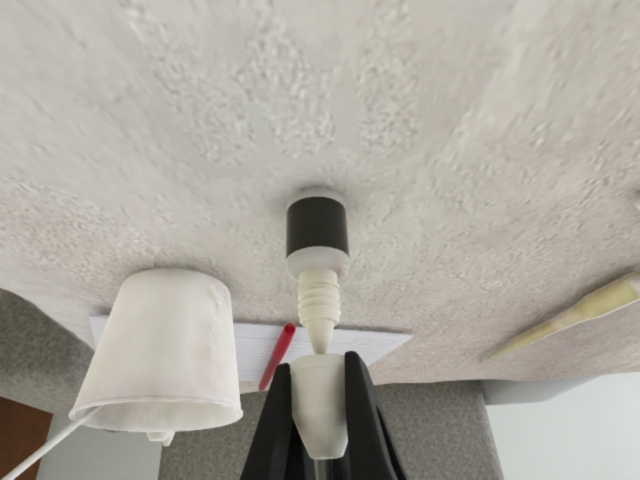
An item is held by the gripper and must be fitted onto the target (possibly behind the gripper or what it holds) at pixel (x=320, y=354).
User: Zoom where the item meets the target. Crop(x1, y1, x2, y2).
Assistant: crop(250, 320, 390, 460)
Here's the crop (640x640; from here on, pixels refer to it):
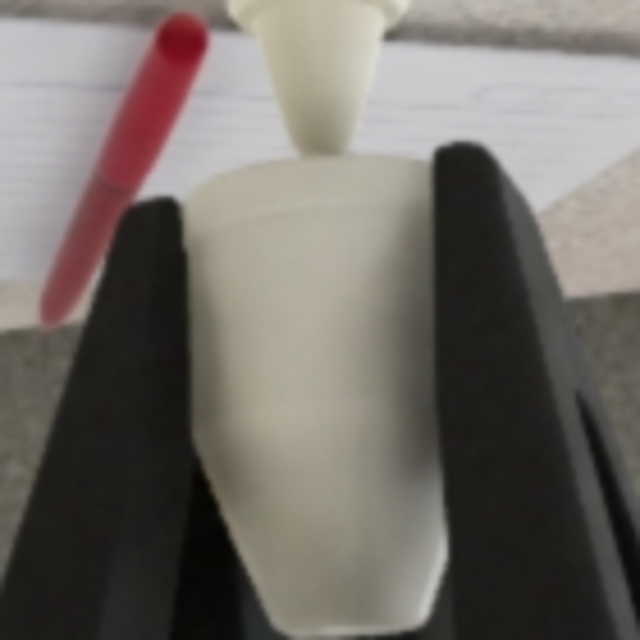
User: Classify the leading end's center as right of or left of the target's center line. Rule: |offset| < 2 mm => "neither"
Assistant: neither
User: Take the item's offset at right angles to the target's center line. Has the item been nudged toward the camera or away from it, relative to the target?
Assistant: Away from it
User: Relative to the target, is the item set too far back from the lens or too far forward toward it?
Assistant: Too far back from the lens, 1.7 mm.
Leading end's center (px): (328, 196)
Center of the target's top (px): (323, 156)
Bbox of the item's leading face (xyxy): [182, 152, 473, 235]
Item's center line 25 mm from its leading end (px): (350, 618)
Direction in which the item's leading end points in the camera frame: [-0.05, -0.85, 0.53]
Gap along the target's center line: 2.2 mm
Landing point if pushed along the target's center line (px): (326, 163)
